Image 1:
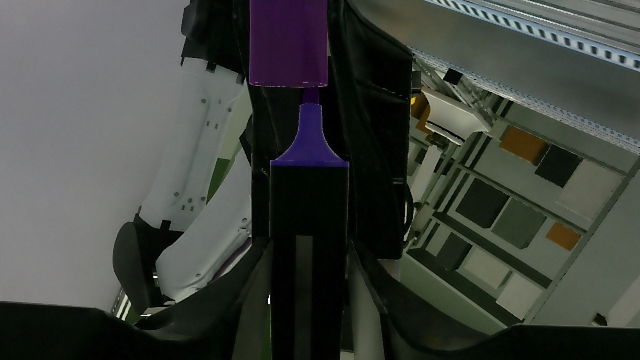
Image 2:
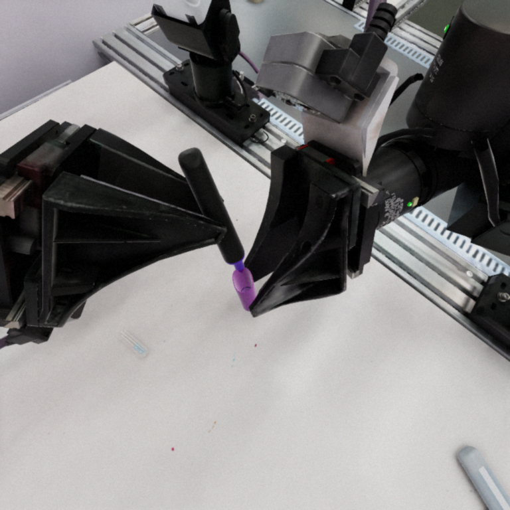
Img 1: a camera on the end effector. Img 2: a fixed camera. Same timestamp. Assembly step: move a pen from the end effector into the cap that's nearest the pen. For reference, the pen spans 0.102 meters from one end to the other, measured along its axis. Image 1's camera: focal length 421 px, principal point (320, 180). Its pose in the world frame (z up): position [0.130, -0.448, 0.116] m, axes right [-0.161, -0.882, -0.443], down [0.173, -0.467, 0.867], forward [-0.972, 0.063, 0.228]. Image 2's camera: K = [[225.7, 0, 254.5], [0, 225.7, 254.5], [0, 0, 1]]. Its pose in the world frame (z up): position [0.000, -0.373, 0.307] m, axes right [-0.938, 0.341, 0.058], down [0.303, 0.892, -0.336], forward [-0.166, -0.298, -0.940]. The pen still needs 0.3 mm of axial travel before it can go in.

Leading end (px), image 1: (311, 86)
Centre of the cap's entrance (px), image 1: (288, 84)
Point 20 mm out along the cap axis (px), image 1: (288, 142)
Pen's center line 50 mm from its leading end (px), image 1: (308, 229)
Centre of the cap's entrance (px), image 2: (242, 279)
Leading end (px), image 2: (241, 271)
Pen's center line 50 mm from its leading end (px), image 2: (222, 227)
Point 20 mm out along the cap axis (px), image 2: (237, 263)
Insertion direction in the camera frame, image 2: [0.16, 0.68, 0.72]
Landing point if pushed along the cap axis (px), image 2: (241, 271)
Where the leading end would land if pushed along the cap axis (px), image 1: (311, 85)

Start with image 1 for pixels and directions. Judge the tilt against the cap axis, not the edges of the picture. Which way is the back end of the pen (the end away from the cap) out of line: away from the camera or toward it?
Toward it

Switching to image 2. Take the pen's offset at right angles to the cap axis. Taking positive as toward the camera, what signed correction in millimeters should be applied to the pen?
+8 mm

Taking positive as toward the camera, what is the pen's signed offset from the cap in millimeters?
-8 mm
